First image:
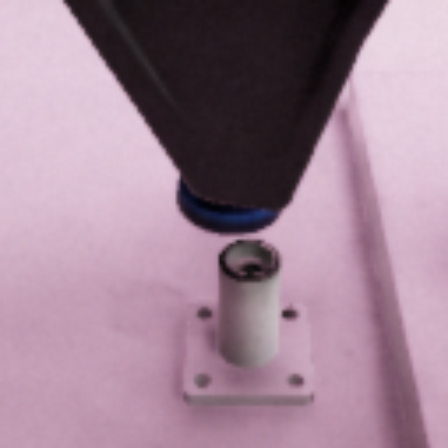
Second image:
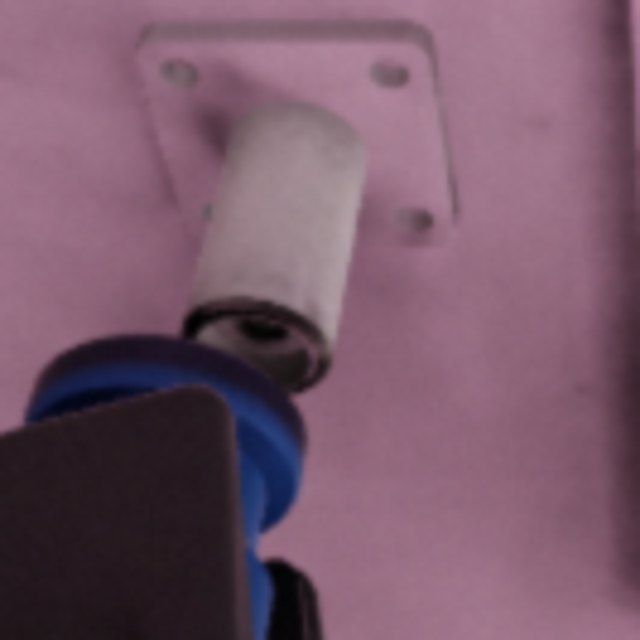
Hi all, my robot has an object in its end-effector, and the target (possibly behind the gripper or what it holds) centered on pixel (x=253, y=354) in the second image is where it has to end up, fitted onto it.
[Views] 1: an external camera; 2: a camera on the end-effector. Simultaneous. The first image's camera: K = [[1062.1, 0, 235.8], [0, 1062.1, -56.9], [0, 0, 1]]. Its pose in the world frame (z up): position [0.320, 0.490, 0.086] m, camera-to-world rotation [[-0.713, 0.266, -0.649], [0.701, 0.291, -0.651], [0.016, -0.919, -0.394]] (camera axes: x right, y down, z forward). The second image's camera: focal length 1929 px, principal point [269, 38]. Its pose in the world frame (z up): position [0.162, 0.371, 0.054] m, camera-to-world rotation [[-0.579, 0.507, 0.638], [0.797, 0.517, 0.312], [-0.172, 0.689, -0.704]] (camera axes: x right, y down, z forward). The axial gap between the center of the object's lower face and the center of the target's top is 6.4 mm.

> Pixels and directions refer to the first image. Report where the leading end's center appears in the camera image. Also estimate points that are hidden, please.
[230, 203]

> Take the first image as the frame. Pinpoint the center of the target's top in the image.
[250, 257]

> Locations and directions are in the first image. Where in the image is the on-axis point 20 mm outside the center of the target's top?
[253, 129]

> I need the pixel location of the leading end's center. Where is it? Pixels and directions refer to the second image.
[170, 416]

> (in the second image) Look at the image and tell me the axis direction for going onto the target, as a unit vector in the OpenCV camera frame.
[0.17, -0.69, 0.70]

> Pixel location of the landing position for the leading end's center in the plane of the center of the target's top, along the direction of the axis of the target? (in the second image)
[194, 317]

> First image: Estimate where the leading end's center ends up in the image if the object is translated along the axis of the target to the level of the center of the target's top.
[229, 242]

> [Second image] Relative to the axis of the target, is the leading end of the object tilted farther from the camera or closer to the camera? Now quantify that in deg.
farther, 1°

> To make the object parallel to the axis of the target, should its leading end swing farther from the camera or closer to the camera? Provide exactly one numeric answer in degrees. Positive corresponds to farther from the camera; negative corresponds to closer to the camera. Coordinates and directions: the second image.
-1

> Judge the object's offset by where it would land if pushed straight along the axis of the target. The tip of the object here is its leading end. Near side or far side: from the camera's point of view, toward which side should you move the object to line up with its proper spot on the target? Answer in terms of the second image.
Far side

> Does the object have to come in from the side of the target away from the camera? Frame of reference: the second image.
No

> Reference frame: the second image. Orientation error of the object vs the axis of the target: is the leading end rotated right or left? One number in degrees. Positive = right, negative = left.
-1
